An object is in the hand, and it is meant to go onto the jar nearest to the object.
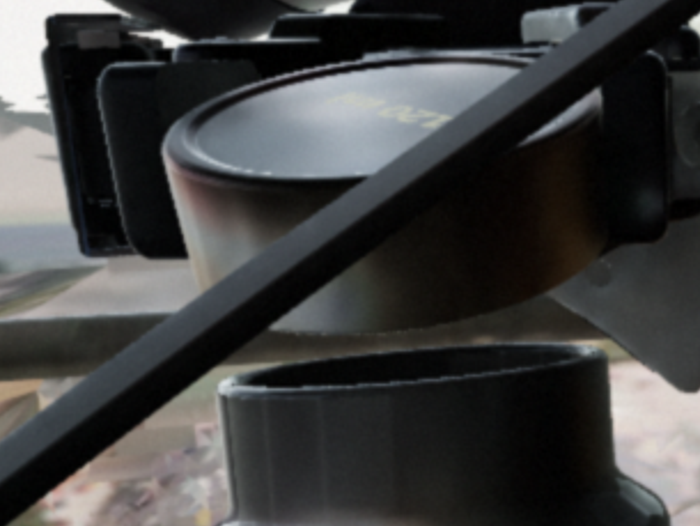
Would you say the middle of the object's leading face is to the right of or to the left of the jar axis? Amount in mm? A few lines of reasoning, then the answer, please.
Bottom at (412, 244), jar at (420, 360)
Gap along the axis ≈ 13.9 mm
Pushed straight on, it lands at (422, 360)
Its miss has a component of 2.3 px right
Scale that way ≈ 8.43 px/mm
Offset = 2.3 / 8.43 = 0.3 mm
Answer: Right, 0.3 mm

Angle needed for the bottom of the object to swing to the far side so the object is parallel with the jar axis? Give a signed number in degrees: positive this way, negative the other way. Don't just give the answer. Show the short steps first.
If it were straight, the object would be seen about 90° from end-on
It's seen about 69° from end-on
Its rear end leans 90 - 69 = 21° to the near side, so its bottom points to the far side
Answer: -21

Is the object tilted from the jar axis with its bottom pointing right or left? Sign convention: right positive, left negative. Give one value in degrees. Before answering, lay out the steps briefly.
Bottom at (412, 244)
10 mm back along its center line: (399, 164)
If it were straight, that would be at (405, 159)
The difference has a component of 6.4 px left
At about 8.77 px/mm, that's 6.4 / 8.77 = 0.7 mm
Its rear end leans asin(0.7 / 10) = 4° that way, so its bottom points right
Answer: 4

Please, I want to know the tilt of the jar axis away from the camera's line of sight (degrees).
85°

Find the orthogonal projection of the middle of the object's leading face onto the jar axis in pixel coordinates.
(410, 245)
